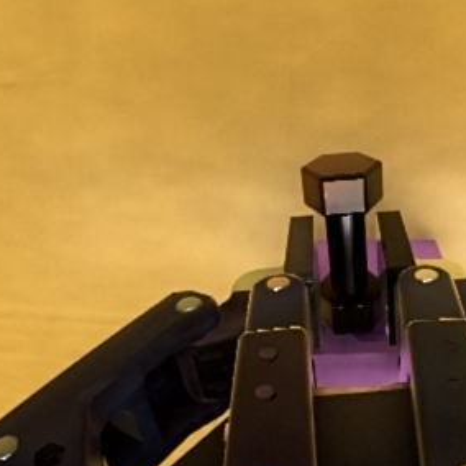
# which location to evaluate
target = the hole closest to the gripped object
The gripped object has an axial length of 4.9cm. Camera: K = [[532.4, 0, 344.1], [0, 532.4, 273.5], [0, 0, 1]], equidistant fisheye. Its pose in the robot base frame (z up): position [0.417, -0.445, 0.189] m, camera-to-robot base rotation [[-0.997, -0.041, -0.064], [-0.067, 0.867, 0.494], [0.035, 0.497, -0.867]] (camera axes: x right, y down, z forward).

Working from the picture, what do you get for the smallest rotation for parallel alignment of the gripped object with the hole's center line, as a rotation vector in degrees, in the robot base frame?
[2, 0, -4]

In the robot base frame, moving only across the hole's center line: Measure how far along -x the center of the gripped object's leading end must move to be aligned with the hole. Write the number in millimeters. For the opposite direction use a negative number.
8.6

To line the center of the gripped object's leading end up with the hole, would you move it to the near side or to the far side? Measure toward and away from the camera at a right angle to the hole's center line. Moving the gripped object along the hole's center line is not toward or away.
far side

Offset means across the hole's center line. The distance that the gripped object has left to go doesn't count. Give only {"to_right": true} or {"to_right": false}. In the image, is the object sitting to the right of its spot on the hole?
{"to_right": false}

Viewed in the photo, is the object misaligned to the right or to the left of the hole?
Left

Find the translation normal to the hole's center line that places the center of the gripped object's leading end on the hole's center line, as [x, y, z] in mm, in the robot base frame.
[-8.6, -0.5, -2.1]

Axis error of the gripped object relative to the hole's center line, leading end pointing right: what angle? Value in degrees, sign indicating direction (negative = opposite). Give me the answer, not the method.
4

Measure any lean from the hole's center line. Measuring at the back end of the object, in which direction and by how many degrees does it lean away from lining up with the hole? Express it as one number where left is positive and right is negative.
+4°
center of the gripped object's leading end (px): (352, 317)
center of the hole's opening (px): (379, 317)
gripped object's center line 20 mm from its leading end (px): (348, 260)
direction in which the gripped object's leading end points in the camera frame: [0.06, 0.85, 0.52]
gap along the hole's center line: 1.4 mm
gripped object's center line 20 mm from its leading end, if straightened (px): (353, 259)
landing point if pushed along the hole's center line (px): (352, 321)
